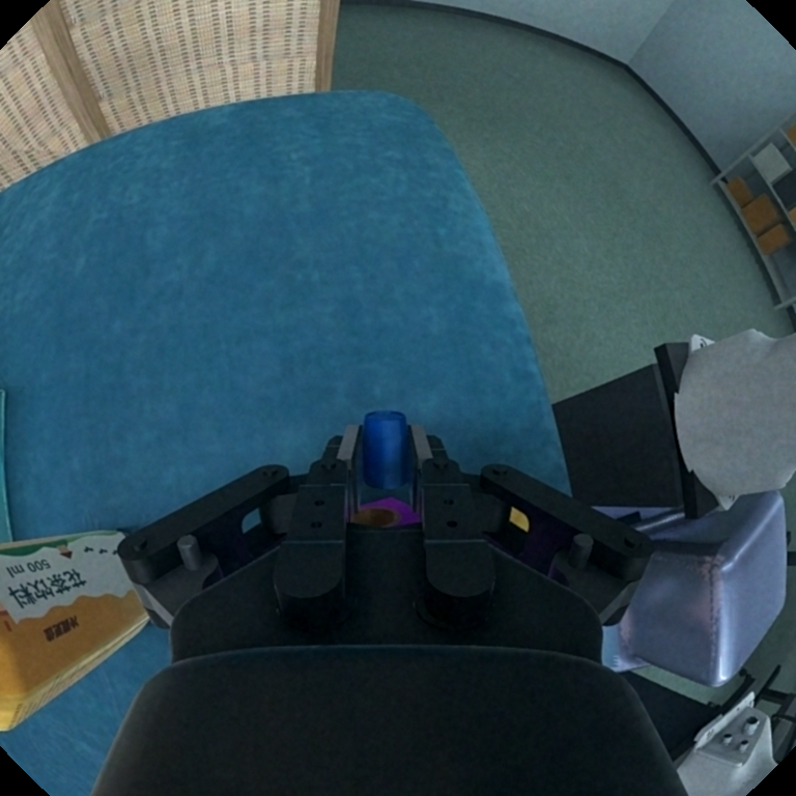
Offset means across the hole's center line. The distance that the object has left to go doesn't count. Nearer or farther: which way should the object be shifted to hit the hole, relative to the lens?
Farther

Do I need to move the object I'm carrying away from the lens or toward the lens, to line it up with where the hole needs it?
I need to move it away from the lens.

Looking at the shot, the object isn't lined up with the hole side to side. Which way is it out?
Right

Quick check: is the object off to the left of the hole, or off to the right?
It's off to the right.

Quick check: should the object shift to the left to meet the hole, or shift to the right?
It should shift to the left.

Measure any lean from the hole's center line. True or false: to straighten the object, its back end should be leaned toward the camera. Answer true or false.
false

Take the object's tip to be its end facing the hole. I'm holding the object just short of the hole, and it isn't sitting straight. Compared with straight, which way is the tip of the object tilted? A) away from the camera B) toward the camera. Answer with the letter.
A

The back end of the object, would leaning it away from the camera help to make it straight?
Yes
